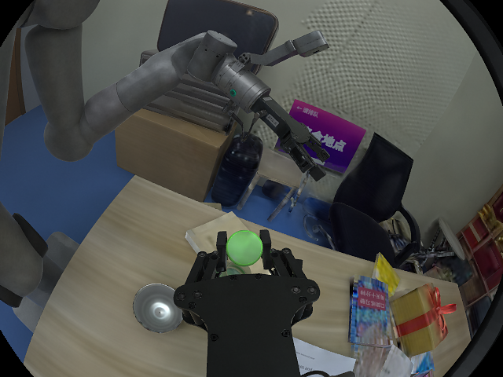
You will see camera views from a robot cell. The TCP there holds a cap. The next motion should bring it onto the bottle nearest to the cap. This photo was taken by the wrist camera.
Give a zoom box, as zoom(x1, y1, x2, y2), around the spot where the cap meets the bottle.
zoom(190, 200, 290, 300)
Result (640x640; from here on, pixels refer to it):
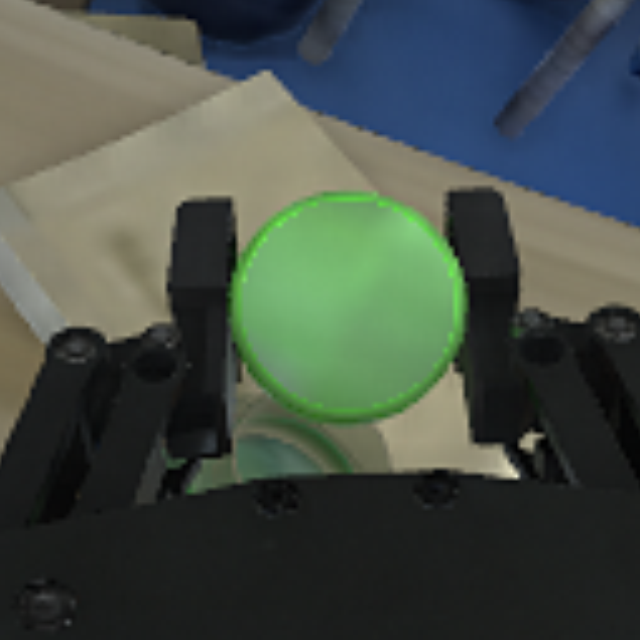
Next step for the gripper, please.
Swing the cap's top 17 degrees right and 23 degrees up in the image, pivoting on its lower end. Move the cap 1.1 mm right and 14.6 mm down in the image. Then push it straight on.
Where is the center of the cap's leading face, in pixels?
x=345, y=317
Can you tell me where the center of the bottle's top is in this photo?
x=309, y=461
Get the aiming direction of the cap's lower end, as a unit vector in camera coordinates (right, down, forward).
[-0.03, 0.41, 0.91]
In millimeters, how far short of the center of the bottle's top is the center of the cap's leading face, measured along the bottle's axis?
17.4 mm
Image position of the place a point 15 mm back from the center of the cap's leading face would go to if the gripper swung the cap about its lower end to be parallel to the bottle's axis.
x=384, y=264
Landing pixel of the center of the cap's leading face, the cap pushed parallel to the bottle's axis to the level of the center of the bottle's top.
x=306, y=370
